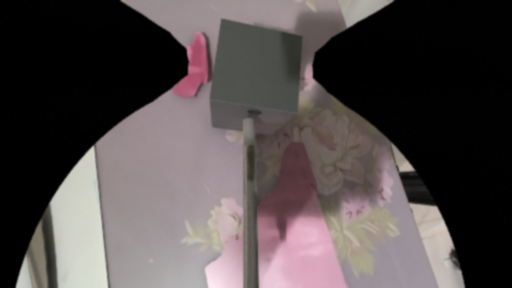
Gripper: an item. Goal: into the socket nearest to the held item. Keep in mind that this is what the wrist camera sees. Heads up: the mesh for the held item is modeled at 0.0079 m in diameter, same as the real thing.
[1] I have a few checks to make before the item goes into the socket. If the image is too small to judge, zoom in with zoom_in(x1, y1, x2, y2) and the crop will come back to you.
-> zoom_in(190, 70, 290, 170)
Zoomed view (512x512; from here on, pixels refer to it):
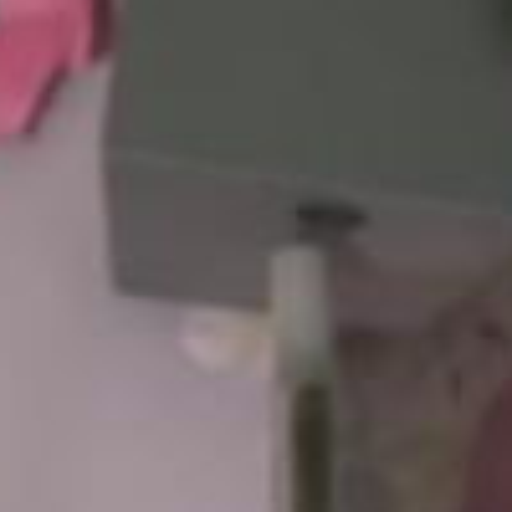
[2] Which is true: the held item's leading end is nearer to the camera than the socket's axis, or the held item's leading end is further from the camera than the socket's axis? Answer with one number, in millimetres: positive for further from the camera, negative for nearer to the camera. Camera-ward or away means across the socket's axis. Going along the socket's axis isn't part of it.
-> 2.1
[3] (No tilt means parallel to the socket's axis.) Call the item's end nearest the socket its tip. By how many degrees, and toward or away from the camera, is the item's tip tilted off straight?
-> 11.6 degrees, away from the camera.
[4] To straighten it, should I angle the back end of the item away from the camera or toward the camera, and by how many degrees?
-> Away from the camera, 11.6 degrees
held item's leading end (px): (302, 258)
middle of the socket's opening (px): (331, 216)
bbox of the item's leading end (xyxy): [272, 243, 332, 272]
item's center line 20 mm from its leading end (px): (304, 397)
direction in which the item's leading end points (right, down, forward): [-0.02, -0.93, 0.38]
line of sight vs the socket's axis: 70.8 degrees
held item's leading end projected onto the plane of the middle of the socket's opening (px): (306, 218)
